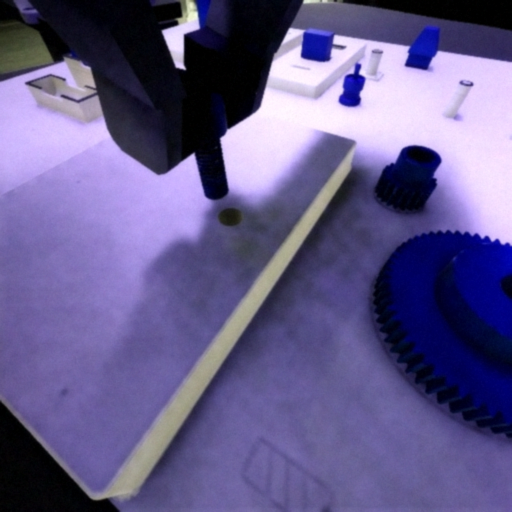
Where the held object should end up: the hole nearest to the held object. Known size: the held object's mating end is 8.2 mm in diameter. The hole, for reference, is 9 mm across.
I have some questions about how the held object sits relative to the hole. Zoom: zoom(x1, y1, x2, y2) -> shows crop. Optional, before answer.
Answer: zoom(150, 120, 280, 250)
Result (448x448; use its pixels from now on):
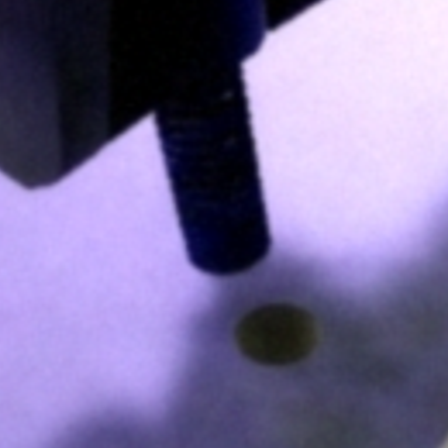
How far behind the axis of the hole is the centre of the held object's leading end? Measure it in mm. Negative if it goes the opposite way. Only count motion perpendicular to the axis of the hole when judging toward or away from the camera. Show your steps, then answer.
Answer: Lower end at (230, 251), hole at (277, 332)
Gap along the axis ≈ 9.2 mm
Pushed straight in, it lands at (240, 321)
Its miss has a component of 15.6 px away from the viewer
Scale that way ≈ 6.62 px/mm
Offset = 15.6 / 6.62 = 2.4 mm
=> 2.4
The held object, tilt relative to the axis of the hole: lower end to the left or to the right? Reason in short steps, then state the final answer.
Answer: Lower end at (230, 251)
10 mm back along its center line: (211, 158)
If it were straight, that would be at (217, 161)
The difference has a component of 5.6 px to the left
At about 11.36 px/mm, that's 5.6 / 11.36 = 0.5 mm
Its top leans asin(0.5 / 10) = 3° that way, so its lower end points to the right
=> Right
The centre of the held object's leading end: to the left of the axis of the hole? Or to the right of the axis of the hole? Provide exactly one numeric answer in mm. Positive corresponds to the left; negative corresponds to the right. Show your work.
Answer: Lower end at (230, 251), hole at (277, 332)
Gap along the axis ≈ 9.2 mm
Pushed straight in, it lands at (240, 321)
Its miss has a component of 35.9 px to the left
Scale that way ≈ 9.59 px/mm
Offset = 35.9 / 9.59 = 3.7 mm
=> 3.7
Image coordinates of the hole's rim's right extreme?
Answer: (321, 328)
